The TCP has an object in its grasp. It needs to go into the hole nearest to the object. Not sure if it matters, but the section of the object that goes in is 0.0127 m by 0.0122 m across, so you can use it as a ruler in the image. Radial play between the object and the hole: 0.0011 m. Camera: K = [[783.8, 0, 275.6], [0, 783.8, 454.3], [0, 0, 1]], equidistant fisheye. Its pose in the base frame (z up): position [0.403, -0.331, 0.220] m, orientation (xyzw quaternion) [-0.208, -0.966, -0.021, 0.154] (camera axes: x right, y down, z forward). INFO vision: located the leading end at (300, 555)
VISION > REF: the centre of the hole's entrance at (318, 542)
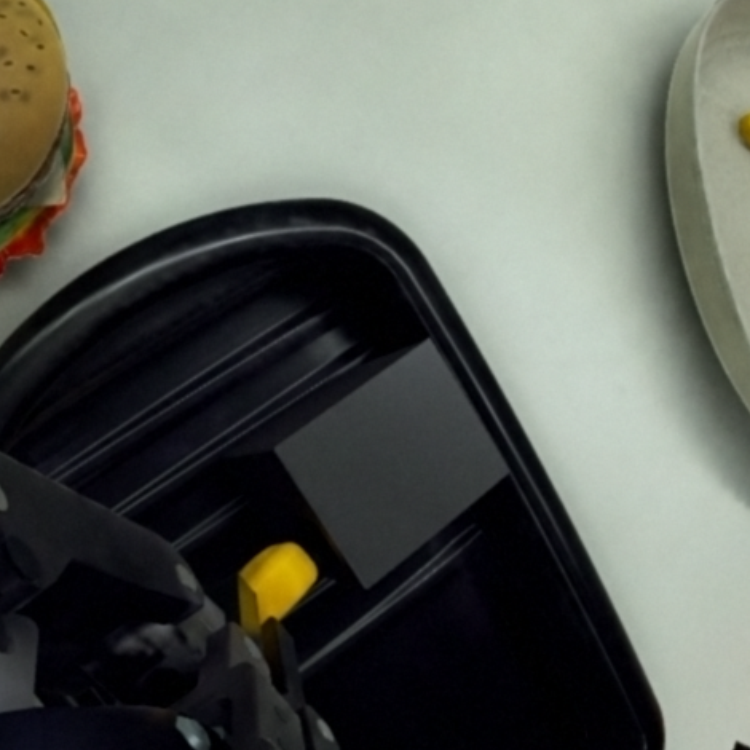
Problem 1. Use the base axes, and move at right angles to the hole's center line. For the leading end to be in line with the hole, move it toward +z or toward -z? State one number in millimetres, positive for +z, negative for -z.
0
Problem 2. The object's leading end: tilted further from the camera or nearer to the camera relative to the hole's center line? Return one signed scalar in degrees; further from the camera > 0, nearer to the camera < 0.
+11
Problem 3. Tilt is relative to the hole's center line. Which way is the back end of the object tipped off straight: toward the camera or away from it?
The back end is tipped toward the camera.
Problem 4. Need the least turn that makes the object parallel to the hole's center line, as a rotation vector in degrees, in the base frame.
[-2, 12, -5]
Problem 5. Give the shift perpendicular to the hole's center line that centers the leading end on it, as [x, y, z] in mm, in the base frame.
[0.0, 0.2, 0.2]
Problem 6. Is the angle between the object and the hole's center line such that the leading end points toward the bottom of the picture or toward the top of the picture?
Up
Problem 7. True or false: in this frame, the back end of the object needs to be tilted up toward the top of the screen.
True
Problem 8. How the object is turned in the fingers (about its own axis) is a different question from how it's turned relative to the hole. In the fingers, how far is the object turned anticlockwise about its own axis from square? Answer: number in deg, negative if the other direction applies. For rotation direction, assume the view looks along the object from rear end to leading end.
+2
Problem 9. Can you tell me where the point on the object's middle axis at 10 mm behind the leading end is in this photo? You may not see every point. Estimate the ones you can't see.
(273, 584)
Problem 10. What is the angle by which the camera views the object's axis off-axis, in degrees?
67
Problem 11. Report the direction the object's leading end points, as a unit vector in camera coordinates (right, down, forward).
[0.65, -0.61, 0.45]
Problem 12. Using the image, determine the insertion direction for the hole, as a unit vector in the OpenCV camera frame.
[0.79, -0.56, 0.27]
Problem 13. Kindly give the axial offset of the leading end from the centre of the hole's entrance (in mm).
5
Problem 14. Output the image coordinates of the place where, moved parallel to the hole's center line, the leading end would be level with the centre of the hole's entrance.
(318, 542)
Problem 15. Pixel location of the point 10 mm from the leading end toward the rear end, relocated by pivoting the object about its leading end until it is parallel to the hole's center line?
(267, 580)
